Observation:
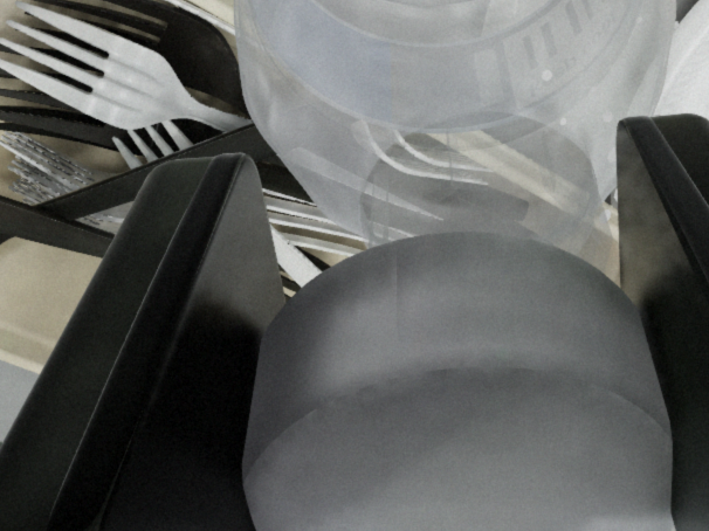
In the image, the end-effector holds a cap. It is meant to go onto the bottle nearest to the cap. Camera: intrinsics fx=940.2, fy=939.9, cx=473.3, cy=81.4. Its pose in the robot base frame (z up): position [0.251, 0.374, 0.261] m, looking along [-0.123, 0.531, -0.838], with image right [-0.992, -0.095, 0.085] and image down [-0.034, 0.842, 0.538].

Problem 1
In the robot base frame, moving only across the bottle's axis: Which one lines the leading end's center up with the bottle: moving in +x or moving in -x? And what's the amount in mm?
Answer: -x, 5.0 mm
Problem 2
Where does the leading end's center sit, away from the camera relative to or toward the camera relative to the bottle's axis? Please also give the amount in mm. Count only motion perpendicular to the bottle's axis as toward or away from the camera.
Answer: toward, 7.6 mm
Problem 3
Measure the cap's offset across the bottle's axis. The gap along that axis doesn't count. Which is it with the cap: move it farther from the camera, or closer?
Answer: Move it farther from the camera, 7.6 mm.
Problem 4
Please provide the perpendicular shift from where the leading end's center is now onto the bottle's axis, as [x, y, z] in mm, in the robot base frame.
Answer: [-5.0, 6.8, 0.0]
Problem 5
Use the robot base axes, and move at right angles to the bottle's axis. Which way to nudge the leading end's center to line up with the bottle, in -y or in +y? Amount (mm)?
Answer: +y, 6.8 mm
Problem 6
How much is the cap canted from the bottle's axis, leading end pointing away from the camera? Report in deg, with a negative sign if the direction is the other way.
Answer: 0
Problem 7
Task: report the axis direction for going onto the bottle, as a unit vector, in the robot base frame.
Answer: [0.00, 0.00, -1.00]
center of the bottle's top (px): (487, 272)
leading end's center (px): (453, 372)
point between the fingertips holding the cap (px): (444, 247)
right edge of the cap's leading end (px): (648, 349)
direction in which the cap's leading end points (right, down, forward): [-0.08, -0.55, 0.83]
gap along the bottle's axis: 17.8 mm
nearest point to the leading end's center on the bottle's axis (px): (508, 430)
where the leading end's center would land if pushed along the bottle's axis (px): (440, 216)
